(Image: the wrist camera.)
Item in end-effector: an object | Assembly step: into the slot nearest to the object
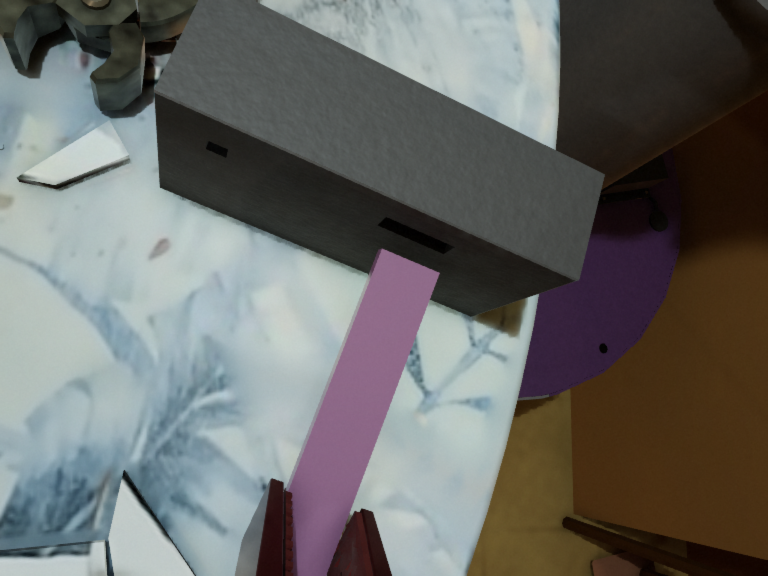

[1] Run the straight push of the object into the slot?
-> Not yet. Tilt the object's tail end 3° to the right and 11° nearer to the camera, pivoting on its leading end. Then guide it straight in.
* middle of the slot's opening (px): (415, 236)
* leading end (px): (409, 261)
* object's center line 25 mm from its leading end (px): (380, 337)
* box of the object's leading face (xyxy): [378, 248, 439, 273]
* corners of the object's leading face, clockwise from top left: (378, 249), (382, 248), (439, 272), (434, 273)
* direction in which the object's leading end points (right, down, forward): [0.36, -0.93, 0.10]
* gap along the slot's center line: 8.7 mm
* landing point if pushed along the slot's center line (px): (417, 236)
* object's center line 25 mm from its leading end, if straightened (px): (384, 336)
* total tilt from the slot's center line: 11°
